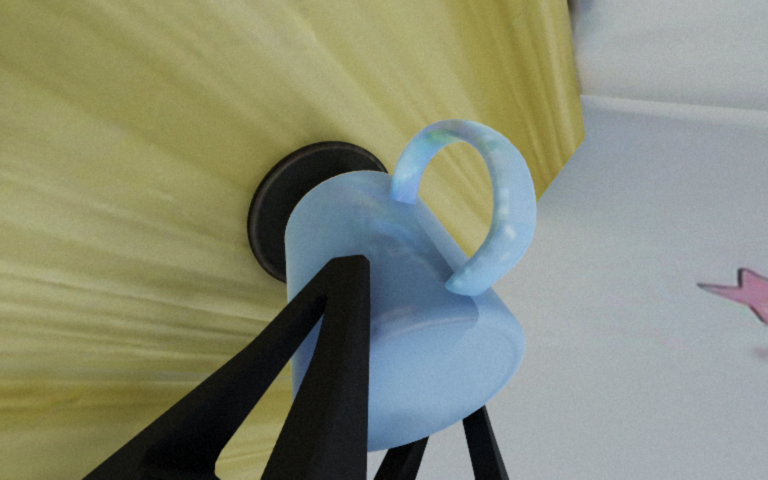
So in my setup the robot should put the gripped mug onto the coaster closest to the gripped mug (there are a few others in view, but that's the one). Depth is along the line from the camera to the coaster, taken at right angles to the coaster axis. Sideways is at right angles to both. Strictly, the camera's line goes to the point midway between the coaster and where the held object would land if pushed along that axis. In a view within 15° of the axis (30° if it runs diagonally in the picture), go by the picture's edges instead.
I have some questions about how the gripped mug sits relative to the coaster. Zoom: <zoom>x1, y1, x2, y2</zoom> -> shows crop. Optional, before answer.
<zoom>230, 0, 690, 460</zoom>
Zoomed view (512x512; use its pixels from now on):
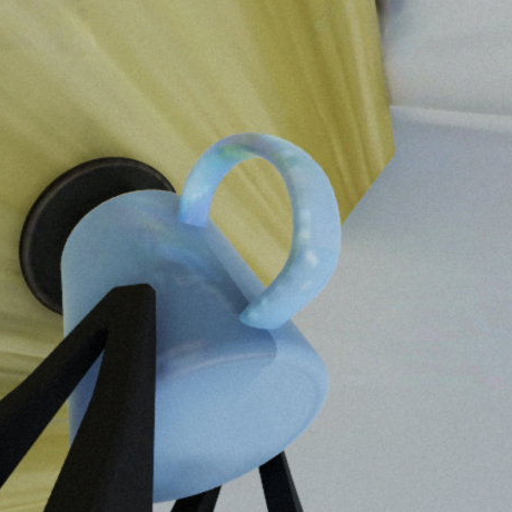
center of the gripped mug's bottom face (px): [144, 263]
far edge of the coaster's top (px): [157, 287]
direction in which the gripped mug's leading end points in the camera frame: [-0.28, -0.58, 0.77]
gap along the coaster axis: 45.7 mm
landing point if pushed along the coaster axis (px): [105, 229]
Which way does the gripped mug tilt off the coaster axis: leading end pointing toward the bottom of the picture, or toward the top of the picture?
up
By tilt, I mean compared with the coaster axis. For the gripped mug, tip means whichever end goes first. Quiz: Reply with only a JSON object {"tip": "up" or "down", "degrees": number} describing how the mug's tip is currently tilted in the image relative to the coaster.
{"tip": "up", "degrees": 17}
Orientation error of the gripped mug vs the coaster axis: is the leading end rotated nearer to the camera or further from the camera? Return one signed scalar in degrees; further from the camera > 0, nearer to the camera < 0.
8
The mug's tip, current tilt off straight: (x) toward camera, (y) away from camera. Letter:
y
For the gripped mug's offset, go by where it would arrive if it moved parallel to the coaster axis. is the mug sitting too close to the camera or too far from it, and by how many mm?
too close to the camera, 13.7 mm
